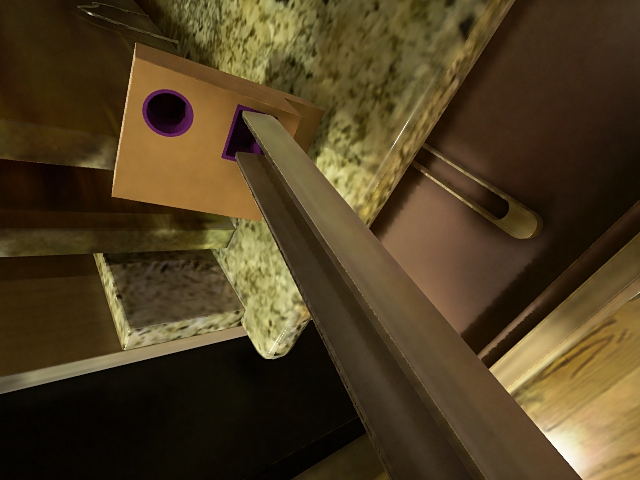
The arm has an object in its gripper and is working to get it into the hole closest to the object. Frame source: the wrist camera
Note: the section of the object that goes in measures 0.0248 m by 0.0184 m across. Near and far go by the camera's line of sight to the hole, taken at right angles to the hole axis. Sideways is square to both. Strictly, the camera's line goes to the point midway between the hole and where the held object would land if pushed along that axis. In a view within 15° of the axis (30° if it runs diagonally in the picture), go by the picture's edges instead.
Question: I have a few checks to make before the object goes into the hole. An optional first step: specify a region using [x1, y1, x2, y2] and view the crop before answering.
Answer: [180, 70, 340, 230]
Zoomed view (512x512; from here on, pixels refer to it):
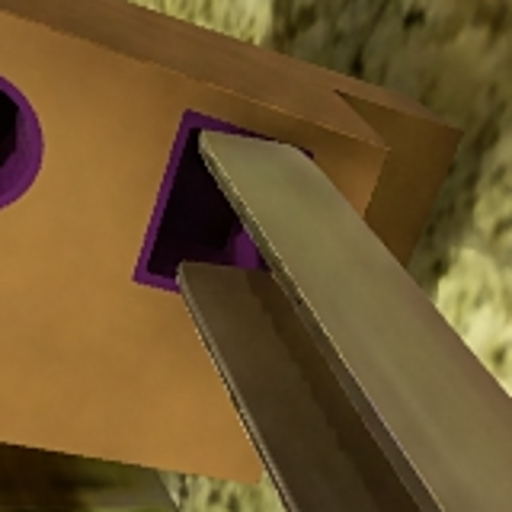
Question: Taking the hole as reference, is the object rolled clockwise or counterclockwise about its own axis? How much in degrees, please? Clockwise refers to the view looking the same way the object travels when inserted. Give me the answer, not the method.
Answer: 8.5° counterclockwise
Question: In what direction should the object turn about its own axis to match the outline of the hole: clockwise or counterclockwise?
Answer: clockwise
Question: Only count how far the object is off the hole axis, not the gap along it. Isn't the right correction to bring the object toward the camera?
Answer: No
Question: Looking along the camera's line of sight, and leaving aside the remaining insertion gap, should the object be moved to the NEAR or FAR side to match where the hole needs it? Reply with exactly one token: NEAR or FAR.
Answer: FAR
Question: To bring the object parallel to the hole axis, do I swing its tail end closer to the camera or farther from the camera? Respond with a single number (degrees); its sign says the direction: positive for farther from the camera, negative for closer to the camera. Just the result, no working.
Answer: +0.1
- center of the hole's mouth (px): (222, 217)
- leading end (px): (234, 210)
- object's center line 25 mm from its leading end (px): (273, 271)
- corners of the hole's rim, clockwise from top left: (190, 125), (300, 162), (251, 299), (144, 271)
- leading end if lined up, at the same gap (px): (230, 230)
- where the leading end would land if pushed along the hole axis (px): (226, 197)
